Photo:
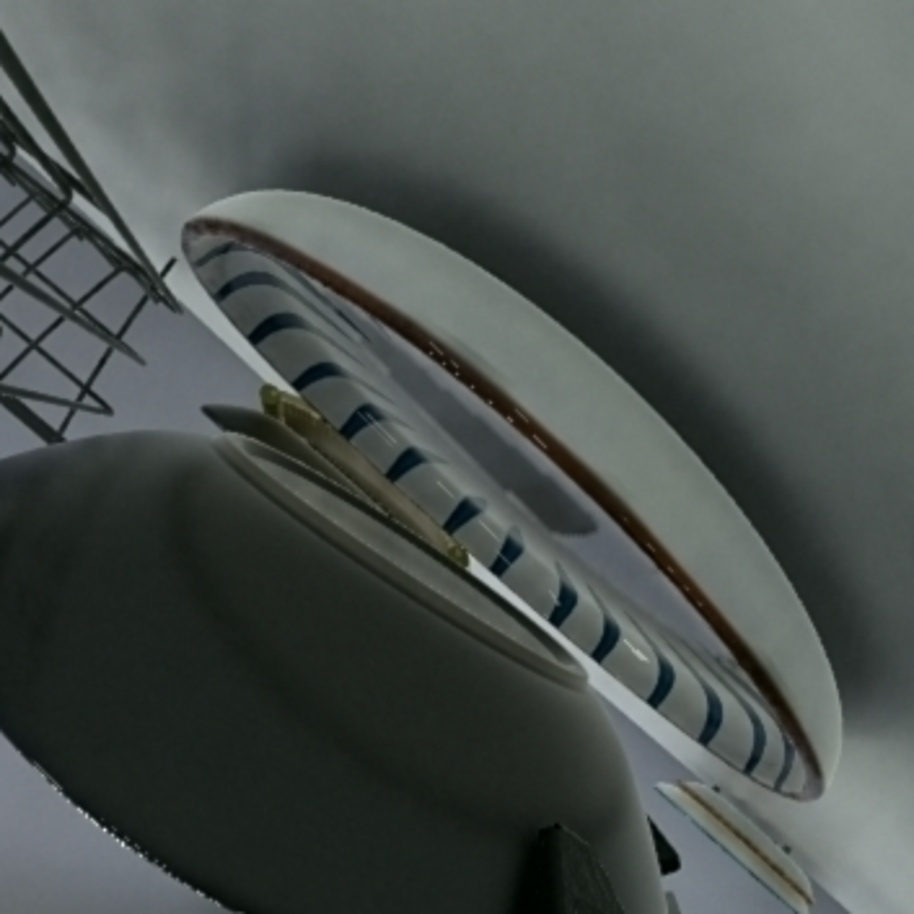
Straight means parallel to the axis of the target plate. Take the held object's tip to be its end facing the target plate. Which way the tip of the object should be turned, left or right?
It should be turned to the right.
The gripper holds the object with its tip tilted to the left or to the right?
The tip is tilted to the left.
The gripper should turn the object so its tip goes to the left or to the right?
So the tip goes to the right.
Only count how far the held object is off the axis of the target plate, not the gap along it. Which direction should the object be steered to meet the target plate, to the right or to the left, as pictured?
It should be steered to the right.
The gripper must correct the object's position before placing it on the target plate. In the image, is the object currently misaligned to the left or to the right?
To the left
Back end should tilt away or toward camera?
toward
